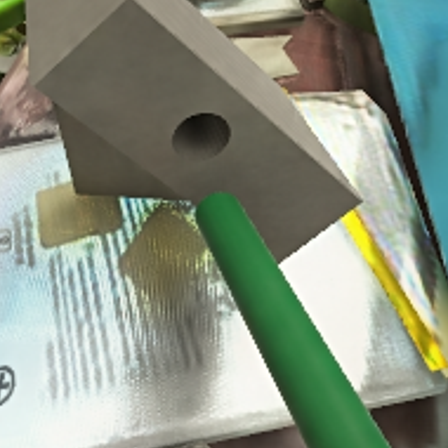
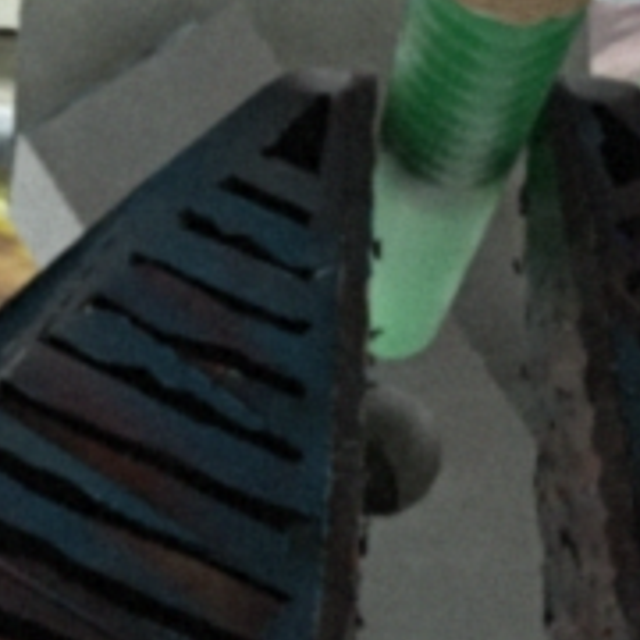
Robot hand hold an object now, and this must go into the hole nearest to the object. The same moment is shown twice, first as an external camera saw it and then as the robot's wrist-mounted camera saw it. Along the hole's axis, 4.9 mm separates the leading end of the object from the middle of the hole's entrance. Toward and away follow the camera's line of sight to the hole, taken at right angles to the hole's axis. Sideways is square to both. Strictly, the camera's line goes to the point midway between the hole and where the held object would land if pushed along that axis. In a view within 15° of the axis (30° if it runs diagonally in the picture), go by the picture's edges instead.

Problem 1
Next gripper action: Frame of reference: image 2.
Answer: Tilt the object's rear end 4.9 degrees to the right and 3.0 degrees toward the top of the picture, pivoting on its leading end. Shift the object 8.0 mm toward the bottom of the picture. Then slide it straight in.
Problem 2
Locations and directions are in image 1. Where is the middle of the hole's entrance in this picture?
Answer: (201, 137)
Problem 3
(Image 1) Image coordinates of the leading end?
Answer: (215, 209)
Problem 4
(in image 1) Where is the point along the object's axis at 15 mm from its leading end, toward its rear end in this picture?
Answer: (270, 307)
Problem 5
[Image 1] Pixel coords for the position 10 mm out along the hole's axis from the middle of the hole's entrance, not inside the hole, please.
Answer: (226, 193)
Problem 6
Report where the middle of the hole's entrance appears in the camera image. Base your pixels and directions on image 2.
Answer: (378, 448)
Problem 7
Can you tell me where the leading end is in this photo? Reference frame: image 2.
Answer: (392, 307)
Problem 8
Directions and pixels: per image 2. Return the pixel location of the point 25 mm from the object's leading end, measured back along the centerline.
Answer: (408, 255)
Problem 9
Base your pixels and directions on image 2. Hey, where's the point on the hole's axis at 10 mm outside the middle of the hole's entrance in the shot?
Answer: (397, 426)
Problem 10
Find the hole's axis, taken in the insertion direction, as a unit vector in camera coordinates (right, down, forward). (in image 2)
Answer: [-0.04, 0.40, 0.92]
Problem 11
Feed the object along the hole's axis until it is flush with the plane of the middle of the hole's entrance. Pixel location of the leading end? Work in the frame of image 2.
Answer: (382, 320)
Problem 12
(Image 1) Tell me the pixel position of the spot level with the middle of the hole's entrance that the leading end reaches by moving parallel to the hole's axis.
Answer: (204, 182)
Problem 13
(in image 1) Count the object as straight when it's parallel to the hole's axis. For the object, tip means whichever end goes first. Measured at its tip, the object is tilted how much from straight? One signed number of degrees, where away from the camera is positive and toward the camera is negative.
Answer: +2.1°
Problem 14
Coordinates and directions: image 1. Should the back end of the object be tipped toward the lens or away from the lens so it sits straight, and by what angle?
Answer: Away from the lens, 2.1°
